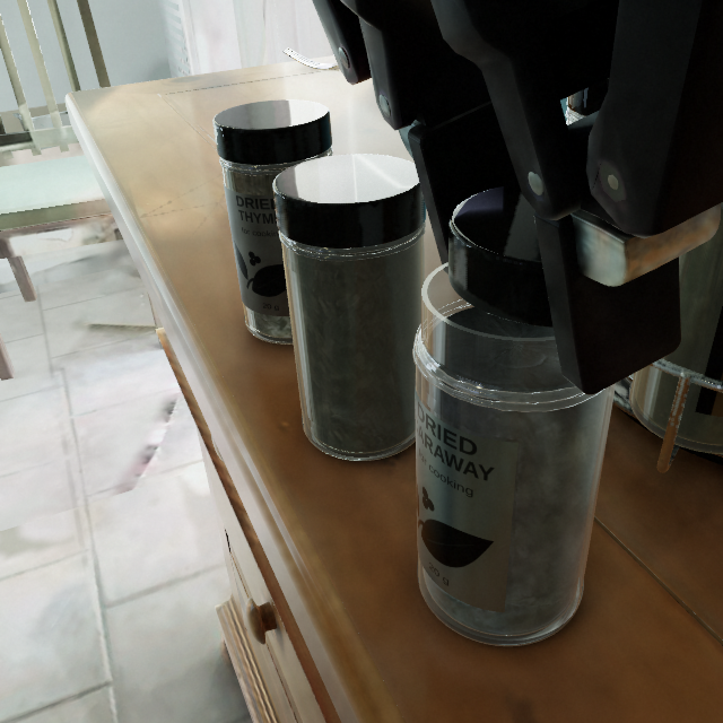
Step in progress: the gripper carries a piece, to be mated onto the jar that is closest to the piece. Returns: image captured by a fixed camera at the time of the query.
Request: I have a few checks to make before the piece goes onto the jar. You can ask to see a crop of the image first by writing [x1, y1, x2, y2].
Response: [303, 100, 723, 520]
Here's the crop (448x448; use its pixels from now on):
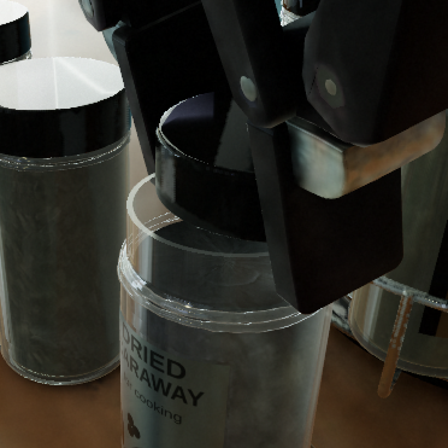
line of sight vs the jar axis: 63 degrees
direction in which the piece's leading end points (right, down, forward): [0.06, 0.84, 0.54]
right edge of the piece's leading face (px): (391, 192)
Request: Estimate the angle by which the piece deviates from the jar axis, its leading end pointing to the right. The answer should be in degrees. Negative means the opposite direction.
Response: 0
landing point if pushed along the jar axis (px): (268, 194)
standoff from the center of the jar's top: 2 mm
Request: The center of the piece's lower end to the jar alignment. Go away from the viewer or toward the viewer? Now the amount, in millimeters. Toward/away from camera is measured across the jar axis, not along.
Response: toward, 5 mm
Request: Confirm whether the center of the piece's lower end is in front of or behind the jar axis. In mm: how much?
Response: behind, 5 mm
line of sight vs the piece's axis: 64 degrees
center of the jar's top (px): (230, 203)
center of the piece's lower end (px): (269, 186)
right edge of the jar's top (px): (340, 209)
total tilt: 0 degrees
